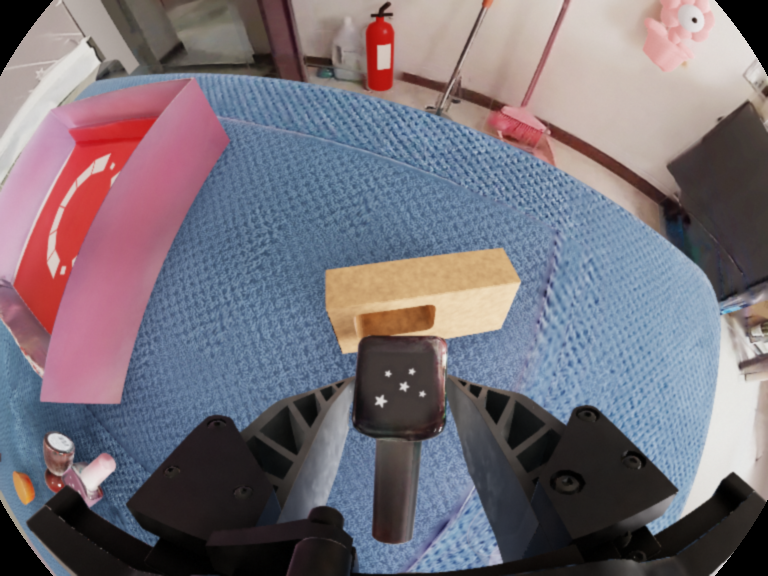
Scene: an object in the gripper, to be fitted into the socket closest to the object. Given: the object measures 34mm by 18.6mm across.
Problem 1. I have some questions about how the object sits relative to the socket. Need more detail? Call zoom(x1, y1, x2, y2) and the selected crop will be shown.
zoom(210, 136, 650, 576)
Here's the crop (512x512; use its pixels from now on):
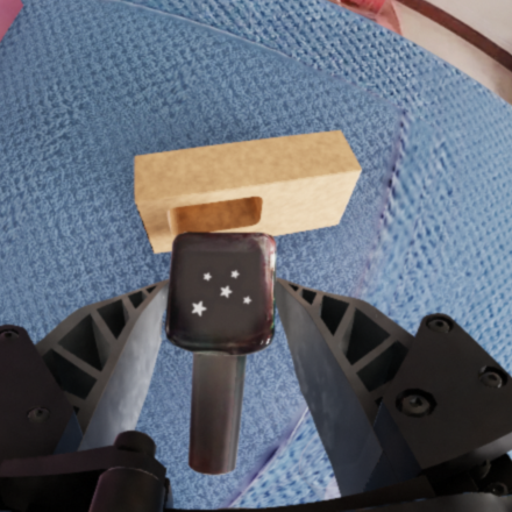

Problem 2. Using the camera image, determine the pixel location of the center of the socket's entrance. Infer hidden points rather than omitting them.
(215,217)

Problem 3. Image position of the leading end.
(226,239)

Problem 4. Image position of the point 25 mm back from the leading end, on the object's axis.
(222,312)

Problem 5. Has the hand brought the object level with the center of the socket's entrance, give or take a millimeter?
No

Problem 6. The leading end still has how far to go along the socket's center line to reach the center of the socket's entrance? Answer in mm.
12.4 mm

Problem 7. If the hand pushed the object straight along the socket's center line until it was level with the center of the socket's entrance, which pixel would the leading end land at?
(220,210)

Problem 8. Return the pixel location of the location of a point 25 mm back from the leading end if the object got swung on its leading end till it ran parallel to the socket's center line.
(239,307)

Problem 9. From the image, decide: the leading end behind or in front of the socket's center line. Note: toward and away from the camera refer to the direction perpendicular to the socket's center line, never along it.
In front

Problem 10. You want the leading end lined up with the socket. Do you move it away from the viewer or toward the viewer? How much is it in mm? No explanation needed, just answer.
Away, 4.2 mm

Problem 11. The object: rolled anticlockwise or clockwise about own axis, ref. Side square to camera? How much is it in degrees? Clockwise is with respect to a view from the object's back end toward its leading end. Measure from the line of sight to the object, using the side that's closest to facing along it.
Anticlockwise, 8 degrees

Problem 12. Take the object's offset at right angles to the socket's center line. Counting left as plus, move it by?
2.2 mm

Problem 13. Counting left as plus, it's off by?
-2.2 mm

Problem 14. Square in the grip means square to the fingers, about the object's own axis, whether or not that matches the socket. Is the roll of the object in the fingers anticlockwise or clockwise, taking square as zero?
Anticlockwise

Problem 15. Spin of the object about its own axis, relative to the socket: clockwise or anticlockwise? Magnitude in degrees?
Anticlockwise, 8 degrees

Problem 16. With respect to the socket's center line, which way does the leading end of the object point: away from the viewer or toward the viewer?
Toward

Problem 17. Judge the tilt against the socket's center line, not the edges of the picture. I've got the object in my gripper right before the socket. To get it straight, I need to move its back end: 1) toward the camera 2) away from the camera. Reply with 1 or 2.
1

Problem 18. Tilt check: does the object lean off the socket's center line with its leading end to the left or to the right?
Right
